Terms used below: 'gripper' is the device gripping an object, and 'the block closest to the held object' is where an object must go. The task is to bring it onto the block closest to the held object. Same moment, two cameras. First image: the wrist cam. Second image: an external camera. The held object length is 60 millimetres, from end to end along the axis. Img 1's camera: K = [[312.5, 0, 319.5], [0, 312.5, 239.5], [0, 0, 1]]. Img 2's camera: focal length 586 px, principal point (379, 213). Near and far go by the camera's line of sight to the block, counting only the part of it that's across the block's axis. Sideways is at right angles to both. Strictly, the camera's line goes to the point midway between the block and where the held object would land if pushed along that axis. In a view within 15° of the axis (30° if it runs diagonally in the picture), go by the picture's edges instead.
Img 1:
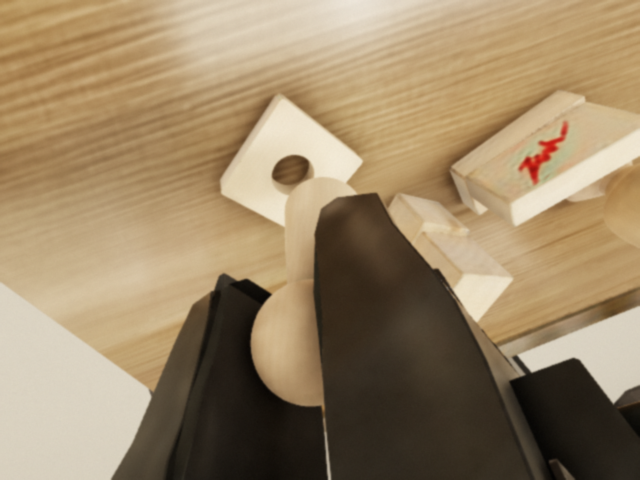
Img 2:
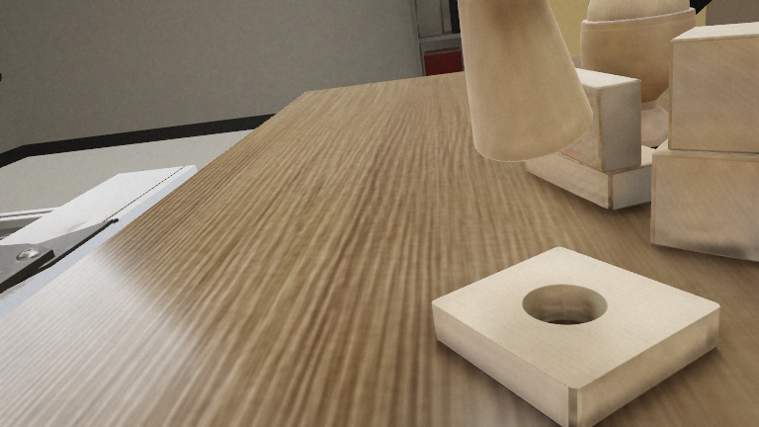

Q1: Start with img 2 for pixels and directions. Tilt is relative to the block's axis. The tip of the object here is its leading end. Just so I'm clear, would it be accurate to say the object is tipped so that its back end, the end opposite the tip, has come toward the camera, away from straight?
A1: Yes

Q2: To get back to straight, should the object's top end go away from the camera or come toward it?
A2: Away

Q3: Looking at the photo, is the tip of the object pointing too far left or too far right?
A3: It's pointing too far right.

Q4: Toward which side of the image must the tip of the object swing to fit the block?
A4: Left

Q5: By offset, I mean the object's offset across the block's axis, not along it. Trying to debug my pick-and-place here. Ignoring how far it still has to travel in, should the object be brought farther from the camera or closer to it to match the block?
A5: Closer

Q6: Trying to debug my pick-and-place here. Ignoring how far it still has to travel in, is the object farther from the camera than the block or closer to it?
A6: Farther
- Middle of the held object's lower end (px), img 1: (323, 214)
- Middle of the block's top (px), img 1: (293, 177)
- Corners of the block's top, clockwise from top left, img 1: (282, 96), (364, 161), (301, 236), (218, 193)
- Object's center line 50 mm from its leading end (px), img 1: (311, 338)
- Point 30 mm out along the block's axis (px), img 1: (309, 214)
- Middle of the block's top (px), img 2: (565, 303)
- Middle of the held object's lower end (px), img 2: (531, 128)
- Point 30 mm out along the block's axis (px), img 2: (561, 175)
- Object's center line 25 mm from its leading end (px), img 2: (502, 14)
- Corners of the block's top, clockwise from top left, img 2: (428, 301), (559, 245), (724, 304), (576, 392)
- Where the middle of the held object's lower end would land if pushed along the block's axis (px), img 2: (540, 296)
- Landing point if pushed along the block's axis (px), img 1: (298, 163)
